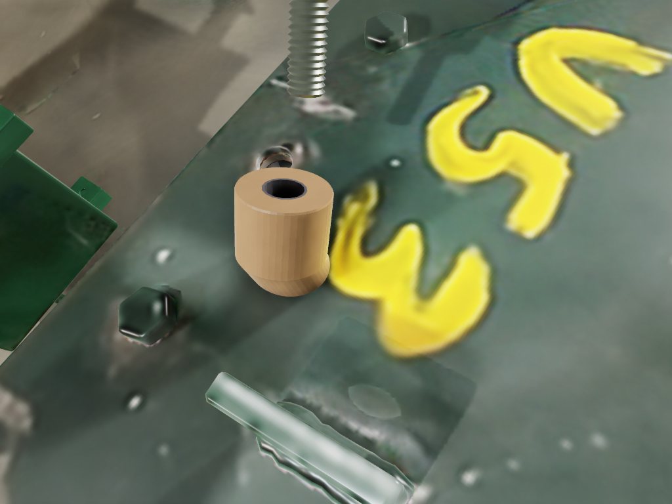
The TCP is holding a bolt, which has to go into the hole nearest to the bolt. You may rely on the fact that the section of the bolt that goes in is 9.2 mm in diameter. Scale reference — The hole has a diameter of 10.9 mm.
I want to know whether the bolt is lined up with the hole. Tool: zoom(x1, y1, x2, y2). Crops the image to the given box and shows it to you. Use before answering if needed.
zoom(140, 0, 440, 300)
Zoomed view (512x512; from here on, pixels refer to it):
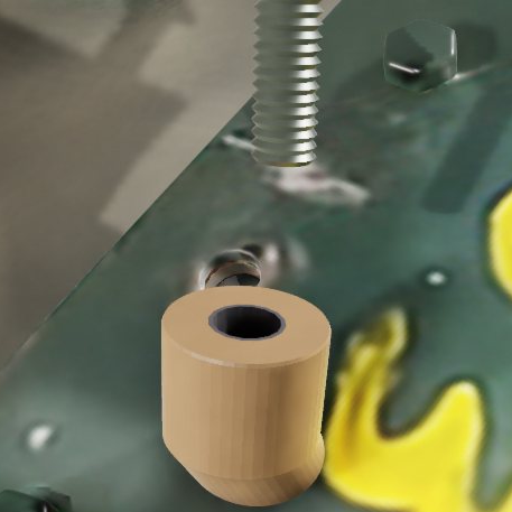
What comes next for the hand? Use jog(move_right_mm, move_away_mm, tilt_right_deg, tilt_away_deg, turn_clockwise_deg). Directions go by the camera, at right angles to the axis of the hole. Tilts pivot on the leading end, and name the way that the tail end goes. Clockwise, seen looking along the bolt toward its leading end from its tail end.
jog(-4.1, 2.1, 2, -5, 0)
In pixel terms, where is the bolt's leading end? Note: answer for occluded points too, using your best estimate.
[283, 160]
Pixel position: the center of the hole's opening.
[247, 321]
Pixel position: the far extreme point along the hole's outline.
[248, 306]
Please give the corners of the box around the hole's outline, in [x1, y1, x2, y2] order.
[212, 306, 281, 338]
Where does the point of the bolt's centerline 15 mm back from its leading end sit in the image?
[287, 47]
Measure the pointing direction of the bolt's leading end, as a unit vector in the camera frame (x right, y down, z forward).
[-0.06, 0.87, 0.48]
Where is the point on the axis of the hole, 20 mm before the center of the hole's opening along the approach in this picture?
[253, 202]
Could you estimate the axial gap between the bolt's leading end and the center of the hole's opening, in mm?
27 mm
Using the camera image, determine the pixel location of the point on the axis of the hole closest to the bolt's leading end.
[255, 154]
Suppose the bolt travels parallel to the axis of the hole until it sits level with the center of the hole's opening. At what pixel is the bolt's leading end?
[272, 329]
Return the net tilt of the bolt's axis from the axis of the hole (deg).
6 deg
